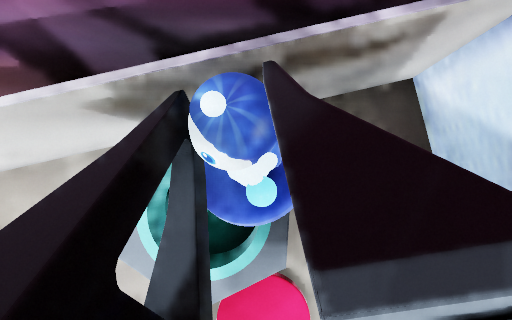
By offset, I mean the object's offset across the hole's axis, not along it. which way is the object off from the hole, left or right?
right
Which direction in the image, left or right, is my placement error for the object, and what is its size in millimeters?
Right, 19.8 mm
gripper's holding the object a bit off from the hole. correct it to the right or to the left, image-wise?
to the left
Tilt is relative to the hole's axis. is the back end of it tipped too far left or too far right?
left
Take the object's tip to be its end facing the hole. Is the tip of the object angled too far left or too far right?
Too far right
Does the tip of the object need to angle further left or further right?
Further left
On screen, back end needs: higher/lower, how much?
Lower, 16°
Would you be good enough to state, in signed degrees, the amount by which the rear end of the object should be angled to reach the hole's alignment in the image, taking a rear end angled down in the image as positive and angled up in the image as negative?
+16°
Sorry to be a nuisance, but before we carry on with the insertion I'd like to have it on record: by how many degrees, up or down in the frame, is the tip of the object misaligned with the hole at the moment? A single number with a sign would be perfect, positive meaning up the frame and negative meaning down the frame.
-16°
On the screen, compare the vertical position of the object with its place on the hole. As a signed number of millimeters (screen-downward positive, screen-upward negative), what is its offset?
-18.3 mm
